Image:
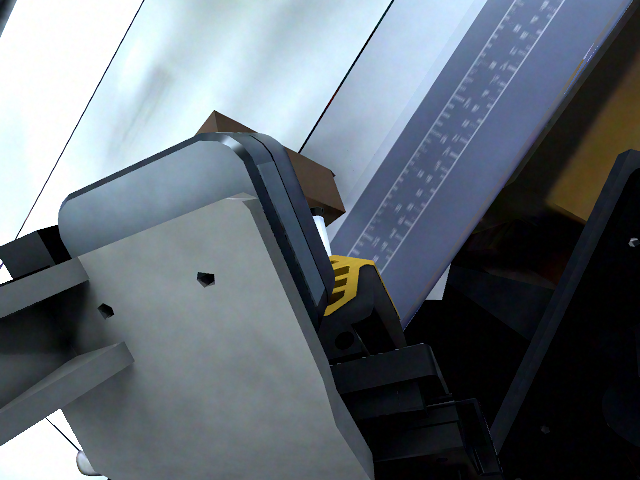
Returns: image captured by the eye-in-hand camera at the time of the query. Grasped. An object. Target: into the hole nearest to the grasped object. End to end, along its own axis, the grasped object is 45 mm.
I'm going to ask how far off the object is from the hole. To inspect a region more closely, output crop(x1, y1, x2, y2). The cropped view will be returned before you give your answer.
crop(260, 170, 360, 270)
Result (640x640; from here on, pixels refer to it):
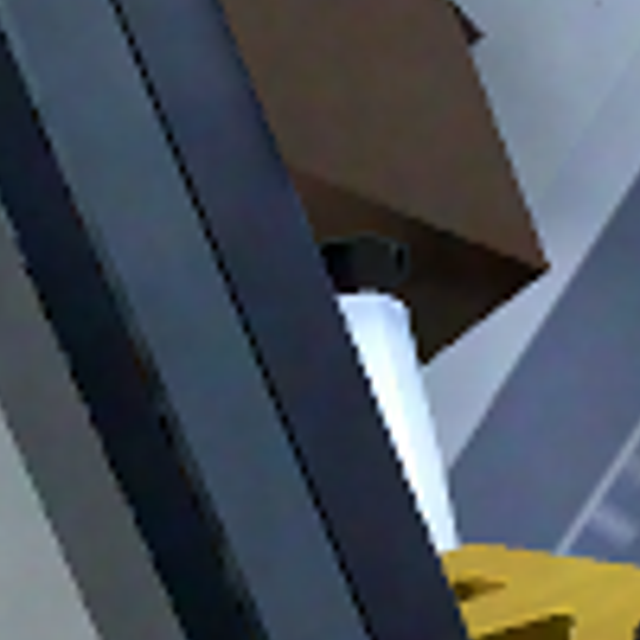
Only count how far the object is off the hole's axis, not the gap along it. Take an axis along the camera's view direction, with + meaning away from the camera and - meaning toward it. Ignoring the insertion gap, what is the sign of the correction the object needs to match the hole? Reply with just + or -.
+
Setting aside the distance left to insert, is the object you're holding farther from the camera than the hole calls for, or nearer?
Nearer
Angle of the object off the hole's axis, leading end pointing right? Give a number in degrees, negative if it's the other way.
6
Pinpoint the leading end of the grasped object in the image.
(356, 320)
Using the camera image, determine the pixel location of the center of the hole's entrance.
(341, 276)
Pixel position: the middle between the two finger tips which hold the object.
(384, 616)
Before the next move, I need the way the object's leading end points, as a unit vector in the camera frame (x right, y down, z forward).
[-0.15, -0.86, 0.49]
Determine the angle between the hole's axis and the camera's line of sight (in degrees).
57
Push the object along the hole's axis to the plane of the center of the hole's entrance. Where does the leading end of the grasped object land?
(334, 248)
